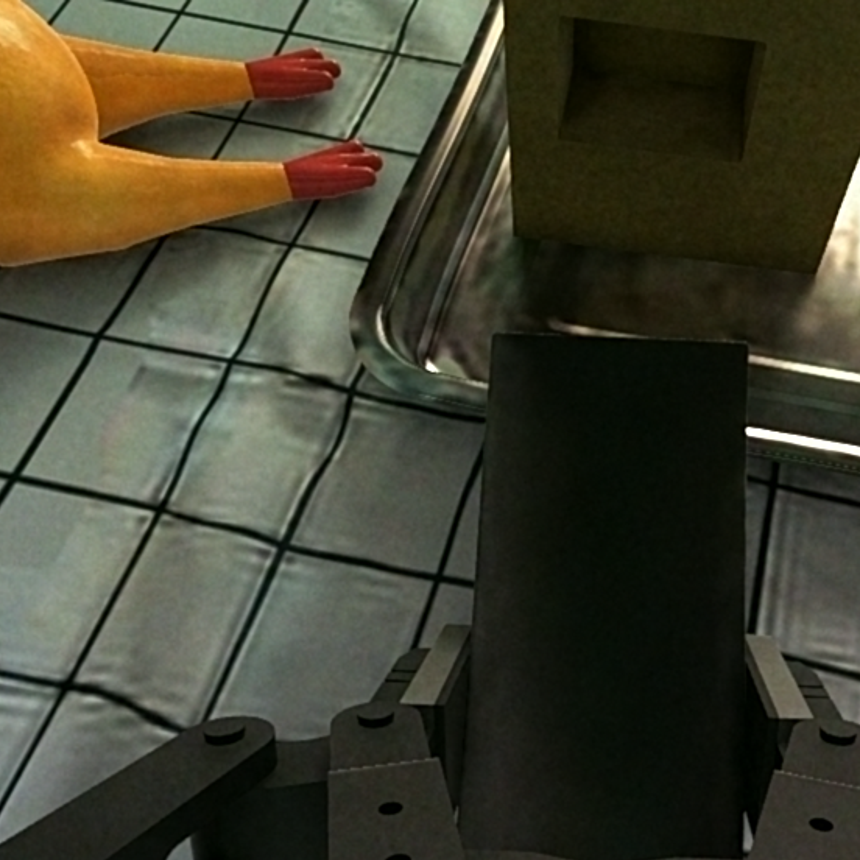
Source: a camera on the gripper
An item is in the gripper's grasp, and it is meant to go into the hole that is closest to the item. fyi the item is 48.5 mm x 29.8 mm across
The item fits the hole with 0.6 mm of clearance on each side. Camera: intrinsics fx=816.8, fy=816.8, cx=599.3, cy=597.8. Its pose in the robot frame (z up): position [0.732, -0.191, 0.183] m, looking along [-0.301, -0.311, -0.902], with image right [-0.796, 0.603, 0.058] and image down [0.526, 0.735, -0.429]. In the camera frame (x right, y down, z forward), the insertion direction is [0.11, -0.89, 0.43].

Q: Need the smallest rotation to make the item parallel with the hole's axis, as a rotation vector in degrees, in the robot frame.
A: [9, -8, -5]
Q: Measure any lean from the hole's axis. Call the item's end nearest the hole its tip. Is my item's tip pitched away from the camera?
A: No.
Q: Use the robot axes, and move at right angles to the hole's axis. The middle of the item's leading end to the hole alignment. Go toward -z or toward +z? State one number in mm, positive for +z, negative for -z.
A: 0.2
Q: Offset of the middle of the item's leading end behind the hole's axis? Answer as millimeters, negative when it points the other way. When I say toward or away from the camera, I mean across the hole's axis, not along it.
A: 0.2
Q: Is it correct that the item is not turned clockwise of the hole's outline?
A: Yes
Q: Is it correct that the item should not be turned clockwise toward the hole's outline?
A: No
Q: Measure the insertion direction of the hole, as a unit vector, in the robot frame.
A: [-0.69, -0.72, 0.00]
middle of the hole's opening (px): (656,94)
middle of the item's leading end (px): (619,373)
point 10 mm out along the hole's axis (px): (652,120)
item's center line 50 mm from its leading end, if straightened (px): (591,592)
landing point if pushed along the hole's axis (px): (656,95)
